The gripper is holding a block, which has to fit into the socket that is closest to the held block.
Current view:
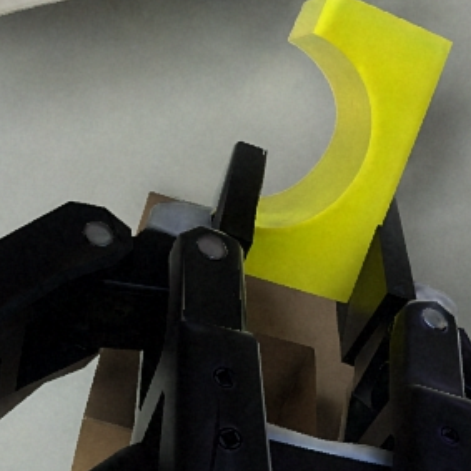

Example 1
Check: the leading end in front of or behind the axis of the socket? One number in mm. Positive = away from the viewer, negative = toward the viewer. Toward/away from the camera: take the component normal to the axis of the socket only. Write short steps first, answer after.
Leading end at [281, 268], socket at [257, 376]
Gap along the axis ≈ 22.3 mm
Pushed straight in, it lands at [250, 338]
Its miss has a component of 31.9 px away from the viewer
Scale that way ≈ 2.48 px/mm
Offset = 31.9 / 2.48 = 12.9 mm
Answer: 12.9

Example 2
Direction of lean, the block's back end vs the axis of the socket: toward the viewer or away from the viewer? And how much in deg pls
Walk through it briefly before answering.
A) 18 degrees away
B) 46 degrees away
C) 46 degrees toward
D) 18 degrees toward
If it were straight, the block would be seen about 60° from end-on
It's seen about 78° from end-on
Its back end leans 78 - 60 = 18° away from the viewer, so its leading end points toward the viewer
Answer: A

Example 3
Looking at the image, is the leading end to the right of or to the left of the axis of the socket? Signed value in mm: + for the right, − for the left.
-5.4

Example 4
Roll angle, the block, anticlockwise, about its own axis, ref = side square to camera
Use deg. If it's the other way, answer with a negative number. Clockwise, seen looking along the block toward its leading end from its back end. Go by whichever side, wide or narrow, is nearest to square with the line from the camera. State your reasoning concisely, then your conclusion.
Across its leading end, its midline runs from [219, 247] to [340, 287]
Square to the camera, that would run from [220, 243] to [342, 291]
So it's rolled about 14° anticlockwise
Answer: 14

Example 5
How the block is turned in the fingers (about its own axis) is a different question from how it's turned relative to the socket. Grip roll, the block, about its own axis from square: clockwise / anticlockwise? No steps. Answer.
Anticlockwise
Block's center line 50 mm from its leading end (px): [359, 67]
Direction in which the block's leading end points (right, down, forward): [-0.37, 0.93, 0.08]
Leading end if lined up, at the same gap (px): [291, 304]
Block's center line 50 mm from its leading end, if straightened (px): [366, 73]
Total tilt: 17 degrees
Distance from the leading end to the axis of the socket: 14.0 mm
